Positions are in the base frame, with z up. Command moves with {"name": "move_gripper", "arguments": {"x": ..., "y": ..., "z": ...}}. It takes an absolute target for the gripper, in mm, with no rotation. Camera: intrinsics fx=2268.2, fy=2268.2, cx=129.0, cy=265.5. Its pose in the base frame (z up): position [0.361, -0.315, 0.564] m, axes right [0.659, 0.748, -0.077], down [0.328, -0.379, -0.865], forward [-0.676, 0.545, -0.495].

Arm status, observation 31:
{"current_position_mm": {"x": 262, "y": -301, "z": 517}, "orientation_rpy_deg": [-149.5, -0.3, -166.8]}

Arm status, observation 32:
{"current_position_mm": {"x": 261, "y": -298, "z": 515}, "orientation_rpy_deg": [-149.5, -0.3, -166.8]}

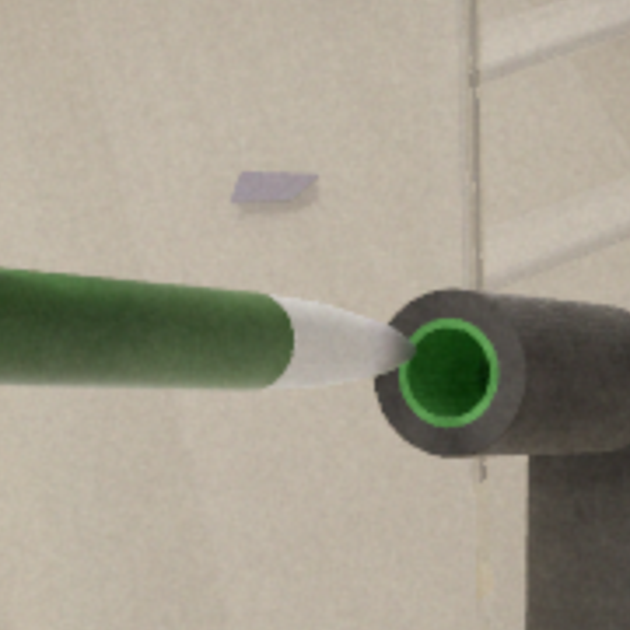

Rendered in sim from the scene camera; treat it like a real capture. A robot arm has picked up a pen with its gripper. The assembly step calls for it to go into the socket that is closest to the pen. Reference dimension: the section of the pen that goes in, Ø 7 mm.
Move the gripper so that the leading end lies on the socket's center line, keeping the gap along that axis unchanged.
{"name": "move_gripper", "arguments": {"x": 264, "y": -298, "z": 514}}
